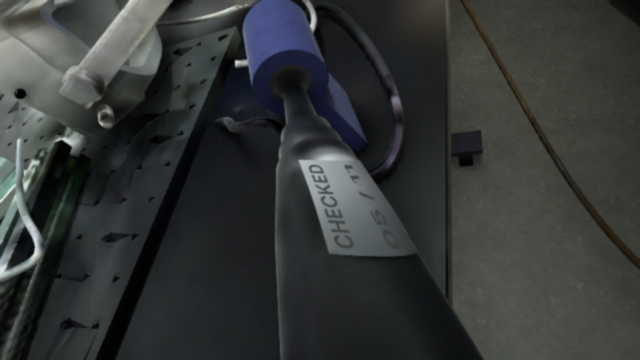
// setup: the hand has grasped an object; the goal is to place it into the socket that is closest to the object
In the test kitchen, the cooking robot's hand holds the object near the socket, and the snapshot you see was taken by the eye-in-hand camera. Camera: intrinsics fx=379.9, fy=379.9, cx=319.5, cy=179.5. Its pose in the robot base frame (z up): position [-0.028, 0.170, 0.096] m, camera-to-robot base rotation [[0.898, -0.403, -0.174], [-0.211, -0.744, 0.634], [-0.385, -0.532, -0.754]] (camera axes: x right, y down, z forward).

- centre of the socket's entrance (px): (291, 84)
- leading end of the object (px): (294, 94)
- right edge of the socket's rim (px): (308, 79)
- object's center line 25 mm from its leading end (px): (304, 129)
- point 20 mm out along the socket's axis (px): (299, 114)
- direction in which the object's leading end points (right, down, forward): [-0.21, -0.70, 0.69]
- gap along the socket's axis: 1 mm
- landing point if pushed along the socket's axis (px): (294, 93)
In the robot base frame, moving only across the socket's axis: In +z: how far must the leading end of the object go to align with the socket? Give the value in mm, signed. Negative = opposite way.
5
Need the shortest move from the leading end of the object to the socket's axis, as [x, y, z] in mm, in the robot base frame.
[0.9, 0.0, 4.7]
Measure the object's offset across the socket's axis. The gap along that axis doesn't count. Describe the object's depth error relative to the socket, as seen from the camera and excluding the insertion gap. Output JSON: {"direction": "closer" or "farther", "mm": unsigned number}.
{"direction": "farther", "mm": 5}
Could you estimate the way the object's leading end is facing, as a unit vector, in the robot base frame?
[-0.03, 1.00, -0.07]
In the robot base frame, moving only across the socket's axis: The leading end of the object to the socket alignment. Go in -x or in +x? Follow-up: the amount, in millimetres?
1 mm +x
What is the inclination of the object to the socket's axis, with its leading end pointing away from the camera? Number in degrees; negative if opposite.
4
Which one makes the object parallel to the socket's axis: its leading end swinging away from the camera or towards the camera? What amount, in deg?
4° towards
